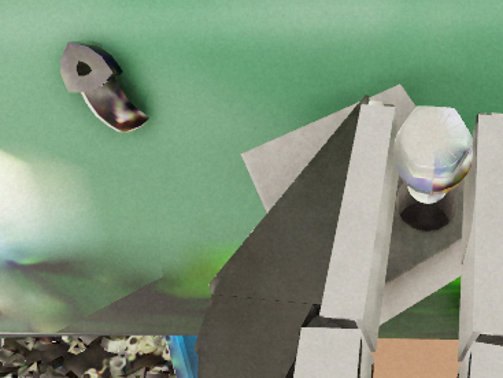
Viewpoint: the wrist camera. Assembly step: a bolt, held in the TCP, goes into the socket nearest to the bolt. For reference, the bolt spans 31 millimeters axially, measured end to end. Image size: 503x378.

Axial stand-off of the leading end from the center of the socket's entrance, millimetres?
11 mm
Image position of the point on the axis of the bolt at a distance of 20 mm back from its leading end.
(431, 156)
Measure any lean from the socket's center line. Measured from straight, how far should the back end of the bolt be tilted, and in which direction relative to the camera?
10°, away from the camera
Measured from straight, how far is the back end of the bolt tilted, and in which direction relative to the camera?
10°, toward the camera
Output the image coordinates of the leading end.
(428, 183)
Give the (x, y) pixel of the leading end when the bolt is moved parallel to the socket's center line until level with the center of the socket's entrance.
(425, 202)
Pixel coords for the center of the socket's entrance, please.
(427, 201)
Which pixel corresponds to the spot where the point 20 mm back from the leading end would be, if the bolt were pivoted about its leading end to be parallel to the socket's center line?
(434, 140)
